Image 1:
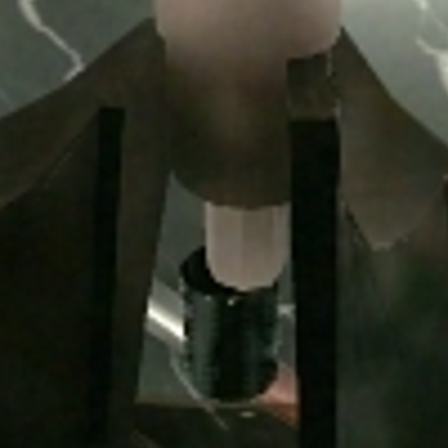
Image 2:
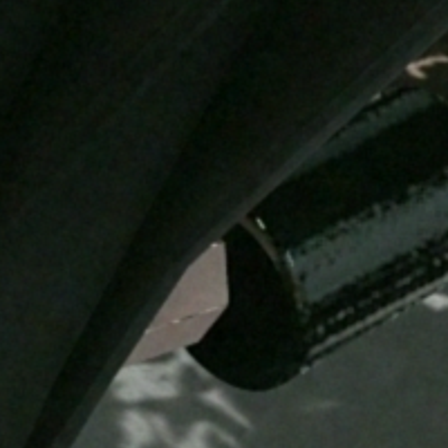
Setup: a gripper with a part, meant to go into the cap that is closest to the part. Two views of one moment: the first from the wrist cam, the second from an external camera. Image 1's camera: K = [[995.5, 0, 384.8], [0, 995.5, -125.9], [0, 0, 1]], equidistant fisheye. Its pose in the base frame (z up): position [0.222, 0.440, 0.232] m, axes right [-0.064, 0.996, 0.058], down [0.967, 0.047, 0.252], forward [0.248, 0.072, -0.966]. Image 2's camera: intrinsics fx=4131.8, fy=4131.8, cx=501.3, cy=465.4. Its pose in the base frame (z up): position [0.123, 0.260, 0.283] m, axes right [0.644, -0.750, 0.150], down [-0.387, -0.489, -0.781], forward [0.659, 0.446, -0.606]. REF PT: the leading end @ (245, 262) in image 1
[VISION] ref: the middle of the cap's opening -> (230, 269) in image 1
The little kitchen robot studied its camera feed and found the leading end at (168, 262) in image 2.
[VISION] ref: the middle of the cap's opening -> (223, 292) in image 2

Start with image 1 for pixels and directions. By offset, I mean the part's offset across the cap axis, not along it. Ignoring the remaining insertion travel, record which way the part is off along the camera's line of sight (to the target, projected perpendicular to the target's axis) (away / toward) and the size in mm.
Toward, 3.2 mm
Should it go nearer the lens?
No
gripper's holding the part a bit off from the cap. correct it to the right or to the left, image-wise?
to the left
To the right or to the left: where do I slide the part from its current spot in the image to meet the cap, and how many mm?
To the left, 2.6 mm
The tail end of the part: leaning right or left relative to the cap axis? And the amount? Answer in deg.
0°
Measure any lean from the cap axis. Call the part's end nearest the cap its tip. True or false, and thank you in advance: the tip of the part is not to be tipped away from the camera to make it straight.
True
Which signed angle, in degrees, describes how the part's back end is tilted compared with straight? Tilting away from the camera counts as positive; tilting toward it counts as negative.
-10°
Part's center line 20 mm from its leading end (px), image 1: (245, 174)
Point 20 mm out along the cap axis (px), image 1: (229, 171)
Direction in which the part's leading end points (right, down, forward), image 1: [-0.08, 0.91, 0.40]
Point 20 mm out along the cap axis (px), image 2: (41, 391)
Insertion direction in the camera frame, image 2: [0.65, -0.40, 0.65]
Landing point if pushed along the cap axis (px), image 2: (201, 245)
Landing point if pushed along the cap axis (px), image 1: (245, 280)
